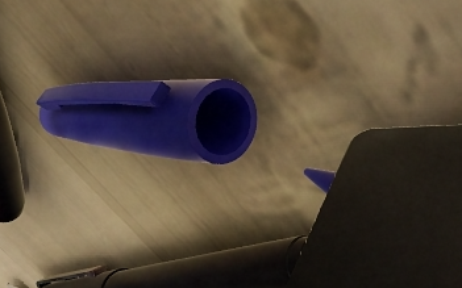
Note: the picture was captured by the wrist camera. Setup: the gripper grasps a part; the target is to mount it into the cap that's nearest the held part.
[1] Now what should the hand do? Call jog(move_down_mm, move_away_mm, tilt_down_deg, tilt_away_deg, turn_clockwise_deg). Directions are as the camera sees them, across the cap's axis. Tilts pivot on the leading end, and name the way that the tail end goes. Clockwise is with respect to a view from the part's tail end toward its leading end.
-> jog(-5.8, -7.6, -12, 4, 0)

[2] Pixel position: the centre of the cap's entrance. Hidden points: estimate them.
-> (224, 121)

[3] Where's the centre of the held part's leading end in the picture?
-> (305, 171)

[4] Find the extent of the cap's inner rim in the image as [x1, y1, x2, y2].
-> [195, 87, 250, 155]

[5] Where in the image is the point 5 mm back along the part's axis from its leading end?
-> (329, 182)

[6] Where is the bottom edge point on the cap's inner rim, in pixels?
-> (219, 155)

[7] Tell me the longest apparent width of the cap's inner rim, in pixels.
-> 68 px

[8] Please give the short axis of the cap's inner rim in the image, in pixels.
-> 54 px

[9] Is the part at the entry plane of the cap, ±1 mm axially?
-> No

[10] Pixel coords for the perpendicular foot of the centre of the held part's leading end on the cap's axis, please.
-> (270, 123)

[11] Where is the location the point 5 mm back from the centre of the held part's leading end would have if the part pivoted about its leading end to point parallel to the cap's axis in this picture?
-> (333, 174)

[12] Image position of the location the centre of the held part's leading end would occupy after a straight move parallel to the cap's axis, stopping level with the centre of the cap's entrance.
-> (260, 165)

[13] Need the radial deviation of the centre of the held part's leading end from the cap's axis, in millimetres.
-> 10 mm
